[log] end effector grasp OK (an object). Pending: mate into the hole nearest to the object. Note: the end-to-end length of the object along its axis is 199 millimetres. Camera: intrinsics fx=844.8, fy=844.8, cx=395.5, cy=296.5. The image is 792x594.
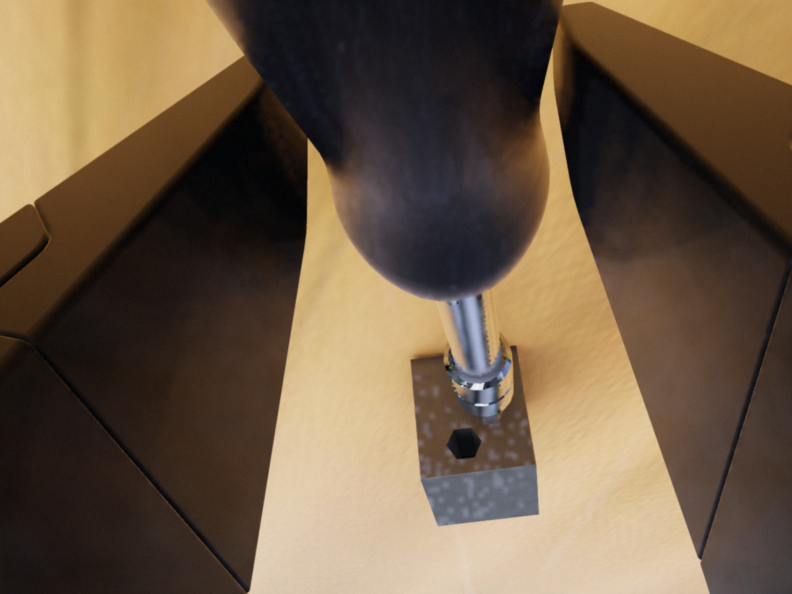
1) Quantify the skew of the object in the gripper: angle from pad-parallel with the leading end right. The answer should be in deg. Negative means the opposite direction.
0

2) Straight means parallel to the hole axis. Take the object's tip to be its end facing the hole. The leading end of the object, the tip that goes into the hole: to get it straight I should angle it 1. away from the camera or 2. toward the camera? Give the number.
2

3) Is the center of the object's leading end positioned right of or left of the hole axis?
right

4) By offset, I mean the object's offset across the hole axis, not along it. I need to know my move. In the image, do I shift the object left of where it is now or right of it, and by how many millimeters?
Left of it, 7.7 mm
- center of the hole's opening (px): [464, 443]
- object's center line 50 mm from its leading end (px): [476, 350]
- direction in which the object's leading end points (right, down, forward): [0.15, 0.36, 0.92]
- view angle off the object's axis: 14 deg
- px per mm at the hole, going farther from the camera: 3.6
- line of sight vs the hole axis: 23 deg
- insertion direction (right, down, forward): [0.16, 0.54, 0.83]

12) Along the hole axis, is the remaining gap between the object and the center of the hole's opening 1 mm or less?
no
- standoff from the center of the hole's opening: 16.2 mm
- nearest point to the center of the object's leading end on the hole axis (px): [458, 417]
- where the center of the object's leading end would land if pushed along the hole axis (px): [493, 439]
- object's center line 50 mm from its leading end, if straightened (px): [472, 303]
